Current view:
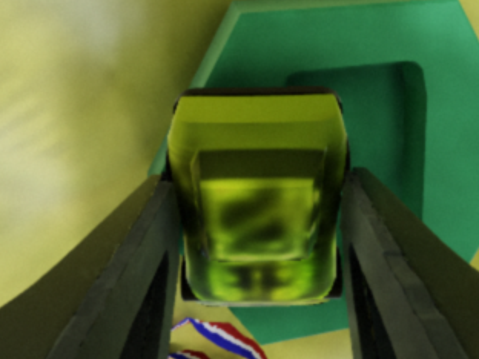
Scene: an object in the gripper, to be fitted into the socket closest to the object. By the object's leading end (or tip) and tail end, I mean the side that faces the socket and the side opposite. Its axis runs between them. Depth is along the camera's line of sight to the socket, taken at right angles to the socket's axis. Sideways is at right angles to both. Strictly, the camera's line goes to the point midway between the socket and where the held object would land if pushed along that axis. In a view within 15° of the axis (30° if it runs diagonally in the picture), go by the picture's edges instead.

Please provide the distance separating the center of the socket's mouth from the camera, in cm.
12.3 cm

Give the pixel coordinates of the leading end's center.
(261, 199)

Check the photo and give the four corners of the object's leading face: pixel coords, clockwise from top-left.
(169, 85), (346, 82), (334, 291), (192, 293)

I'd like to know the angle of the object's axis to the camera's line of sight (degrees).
42

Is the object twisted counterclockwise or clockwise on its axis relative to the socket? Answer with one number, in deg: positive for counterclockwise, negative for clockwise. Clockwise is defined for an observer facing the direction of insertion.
-1

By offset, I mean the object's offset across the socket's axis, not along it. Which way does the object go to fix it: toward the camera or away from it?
Away from the camera, 13 mm.

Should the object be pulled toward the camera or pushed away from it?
pushed

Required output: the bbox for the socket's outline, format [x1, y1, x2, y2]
[275, 58, 428, 297]

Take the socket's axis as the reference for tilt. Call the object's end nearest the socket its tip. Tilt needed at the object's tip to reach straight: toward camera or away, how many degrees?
Away, 5°

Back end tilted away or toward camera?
away

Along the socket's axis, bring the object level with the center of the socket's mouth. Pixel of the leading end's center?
(255, 181)

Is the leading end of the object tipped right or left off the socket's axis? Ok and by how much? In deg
13° right

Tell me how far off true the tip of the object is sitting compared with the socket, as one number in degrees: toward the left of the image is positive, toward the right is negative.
-13°
